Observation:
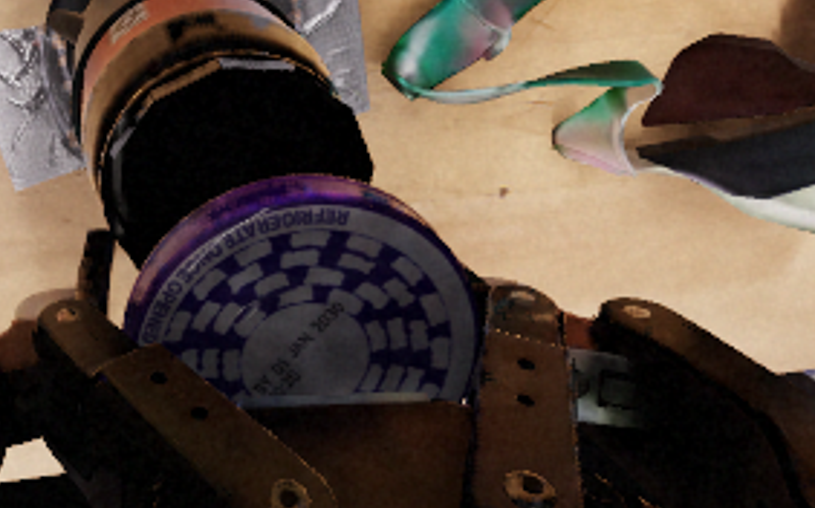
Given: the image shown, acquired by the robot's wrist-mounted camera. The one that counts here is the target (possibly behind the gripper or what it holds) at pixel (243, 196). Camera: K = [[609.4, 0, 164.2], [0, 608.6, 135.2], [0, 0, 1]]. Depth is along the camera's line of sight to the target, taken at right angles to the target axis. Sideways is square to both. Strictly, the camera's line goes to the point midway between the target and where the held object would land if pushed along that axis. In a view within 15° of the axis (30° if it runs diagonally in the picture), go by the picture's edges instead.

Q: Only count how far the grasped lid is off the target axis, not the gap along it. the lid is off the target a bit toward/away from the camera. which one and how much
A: away, 18.7 mm
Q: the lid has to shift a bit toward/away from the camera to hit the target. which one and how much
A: toward, 18.7 mm
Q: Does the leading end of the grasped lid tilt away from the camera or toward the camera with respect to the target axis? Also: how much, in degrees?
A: Away, 6 degrees
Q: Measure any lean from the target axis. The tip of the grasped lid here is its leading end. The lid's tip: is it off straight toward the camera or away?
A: Away, by 6°.
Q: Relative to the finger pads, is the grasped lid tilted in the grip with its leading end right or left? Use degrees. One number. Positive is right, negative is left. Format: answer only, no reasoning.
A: 0
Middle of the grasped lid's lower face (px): (293, 334)
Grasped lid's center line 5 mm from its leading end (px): (300, 350)
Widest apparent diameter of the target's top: 268 px
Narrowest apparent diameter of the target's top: 233 px
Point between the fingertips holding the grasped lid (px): (245, 247)
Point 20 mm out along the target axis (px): (266, 244)
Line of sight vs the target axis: 30 degrees
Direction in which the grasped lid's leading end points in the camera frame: [-0.06, -0.27, 0.96]
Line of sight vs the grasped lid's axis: 37 degrees
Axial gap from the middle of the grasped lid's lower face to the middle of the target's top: 24.3 mm
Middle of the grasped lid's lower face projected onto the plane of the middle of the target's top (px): (262, 264)
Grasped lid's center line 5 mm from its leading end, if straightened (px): (301, 352)
